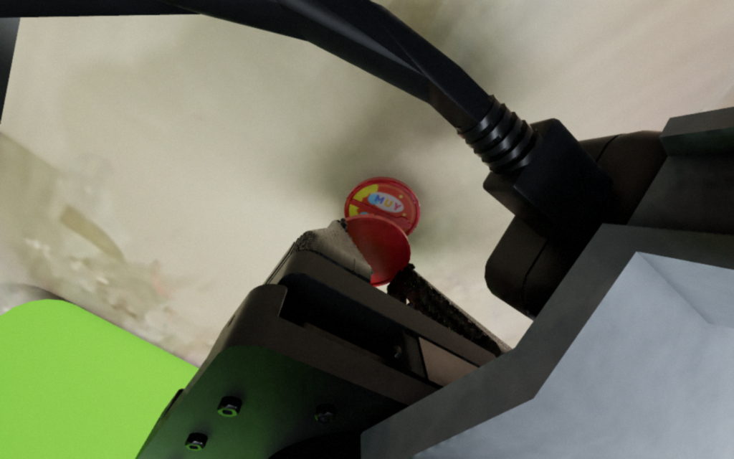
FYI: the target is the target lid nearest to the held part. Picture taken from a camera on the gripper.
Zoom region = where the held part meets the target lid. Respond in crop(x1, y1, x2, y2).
crop(250, 110, 450, 310)
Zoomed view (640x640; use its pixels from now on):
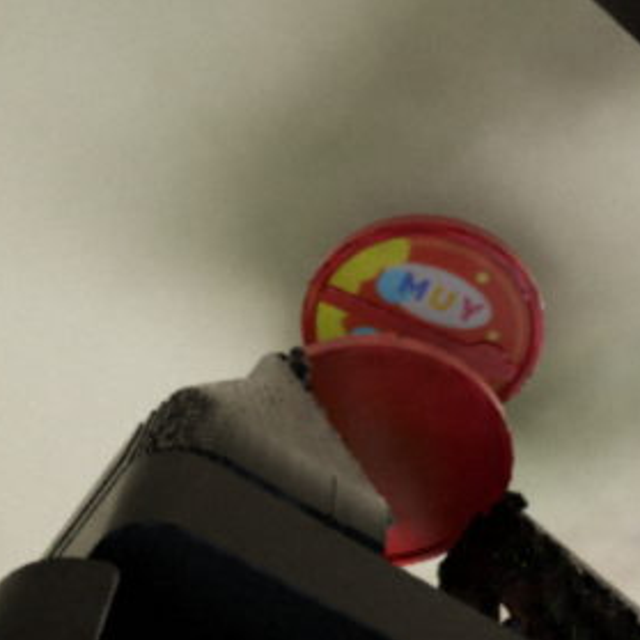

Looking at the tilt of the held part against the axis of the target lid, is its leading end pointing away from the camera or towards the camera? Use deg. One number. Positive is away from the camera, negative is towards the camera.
4.0

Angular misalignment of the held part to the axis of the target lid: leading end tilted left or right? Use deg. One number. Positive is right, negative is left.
-3.2

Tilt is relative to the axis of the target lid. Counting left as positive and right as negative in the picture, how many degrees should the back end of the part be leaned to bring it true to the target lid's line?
3.2°

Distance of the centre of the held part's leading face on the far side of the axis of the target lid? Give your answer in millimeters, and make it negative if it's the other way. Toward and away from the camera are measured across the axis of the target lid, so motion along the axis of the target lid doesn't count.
7.1

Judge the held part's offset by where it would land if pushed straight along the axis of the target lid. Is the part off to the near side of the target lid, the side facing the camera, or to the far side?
far
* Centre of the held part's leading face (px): (372, 451)
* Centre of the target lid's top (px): (421, 336)
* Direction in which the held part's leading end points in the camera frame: [0.03, -0.54, 0.84]
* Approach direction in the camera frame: [0.09, -0.59, 0.80]
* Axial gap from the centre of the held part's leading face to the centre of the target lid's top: 29.2 mm
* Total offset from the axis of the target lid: 9.8 mm
